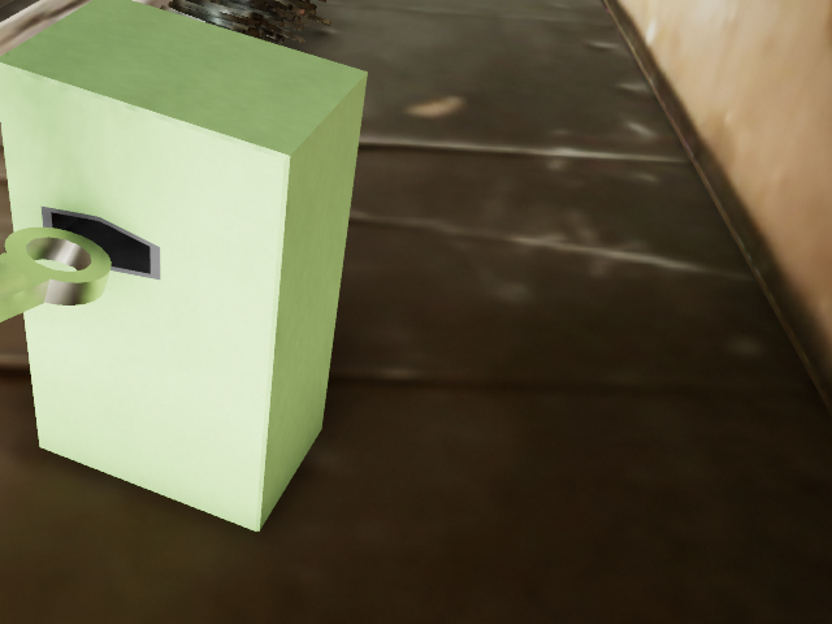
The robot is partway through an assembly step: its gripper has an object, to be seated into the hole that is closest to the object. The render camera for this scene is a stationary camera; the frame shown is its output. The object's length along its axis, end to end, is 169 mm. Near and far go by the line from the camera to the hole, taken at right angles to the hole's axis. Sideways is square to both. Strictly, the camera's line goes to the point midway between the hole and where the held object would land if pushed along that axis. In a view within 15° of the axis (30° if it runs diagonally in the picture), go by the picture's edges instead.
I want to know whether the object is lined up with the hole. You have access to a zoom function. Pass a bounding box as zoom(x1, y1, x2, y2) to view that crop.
zoom(10, 180, 200, 370)
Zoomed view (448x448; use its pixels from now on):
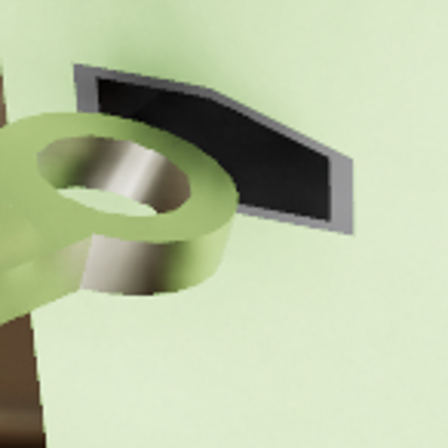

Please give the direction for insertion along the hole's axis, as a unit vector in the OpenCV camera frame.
[0.33, -0.57, 0.75]

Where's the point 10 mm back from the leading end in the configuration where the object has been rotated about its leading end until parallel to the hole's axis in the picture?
(105, 246)

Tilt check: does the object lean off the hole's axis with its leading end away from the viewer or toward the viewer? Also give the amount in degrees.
away, 9°

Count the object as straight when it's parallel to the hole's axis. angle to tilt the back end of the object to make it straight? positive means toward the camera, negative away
-9°

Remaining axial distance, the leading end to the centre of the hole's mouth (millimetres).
3.5 mm

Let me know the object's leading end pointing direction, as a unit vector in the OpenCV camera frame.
[0.38, -0.31, 0.87]

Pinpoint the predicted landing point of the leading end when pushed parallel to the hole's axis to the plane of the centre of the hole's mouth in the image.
(214, 145)

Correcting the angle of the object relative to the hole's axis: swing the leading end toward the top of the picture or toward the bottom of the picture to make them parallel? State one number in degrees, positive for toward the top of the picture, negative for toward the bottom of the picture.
+14

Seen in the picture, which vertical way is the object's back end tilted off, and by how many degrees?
Up, 14°

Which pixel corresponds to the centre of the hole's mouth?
(213, 149)

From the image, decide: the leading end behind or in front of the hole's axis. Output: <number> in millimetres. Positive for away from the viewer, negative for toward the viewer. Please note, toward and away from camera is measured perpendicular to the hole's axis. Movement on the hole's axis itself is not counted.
-0.4

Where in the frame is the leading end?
(187, 170)

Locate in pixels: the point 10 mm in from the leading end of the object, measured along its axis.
(92, 207)
